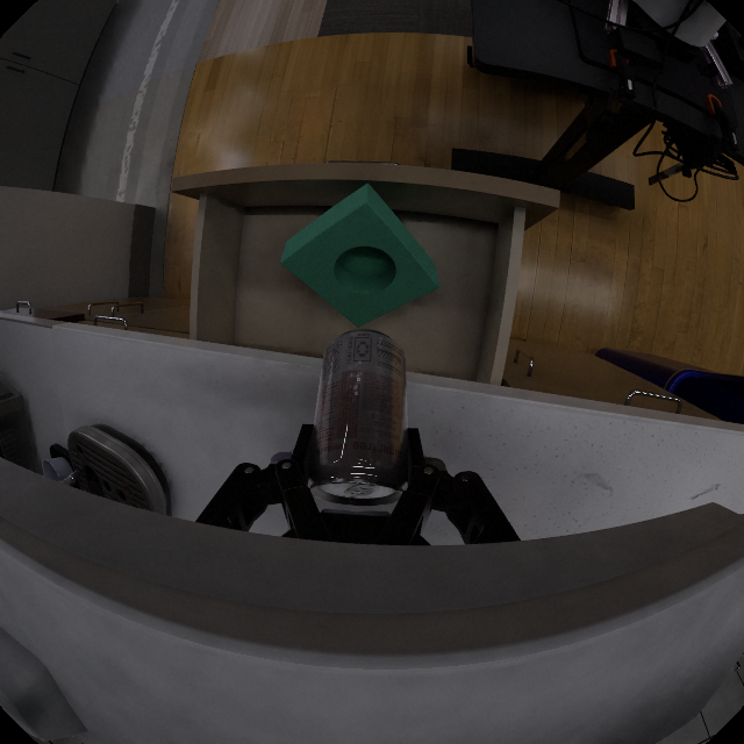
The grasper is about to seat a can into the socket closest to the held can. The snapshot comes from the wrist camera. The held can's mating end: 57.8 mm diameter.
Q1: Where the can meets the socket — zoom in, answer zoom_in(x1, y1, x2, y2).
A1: zoom_in(270, 220, 670, 620)
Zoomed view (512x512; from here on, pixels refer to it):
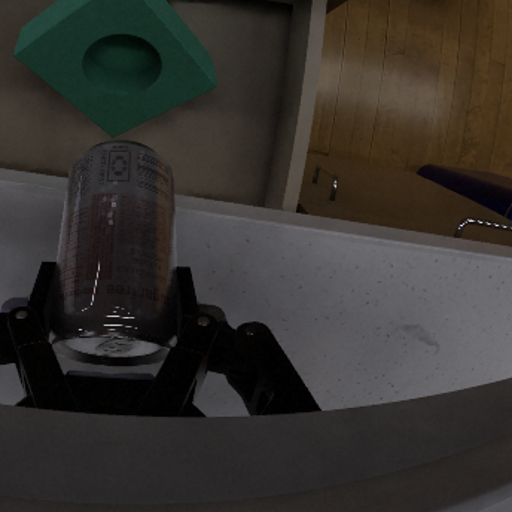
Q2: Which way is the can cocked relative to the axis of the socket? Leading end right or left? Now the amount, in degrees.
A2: right, 1°
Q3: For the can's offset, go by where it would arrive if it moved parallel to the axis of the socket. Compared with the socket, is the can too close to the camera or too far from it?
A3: Too close
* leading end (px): (122, 166)
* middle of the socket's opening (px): (121, 66)
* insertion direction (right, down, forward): [0.02, -0.83, 0.56]
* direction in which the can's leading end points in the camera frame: [0.03, -0.82, 0.57]
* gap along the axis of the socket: 106.1 mm
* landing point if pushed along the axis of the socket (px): (126, 50)
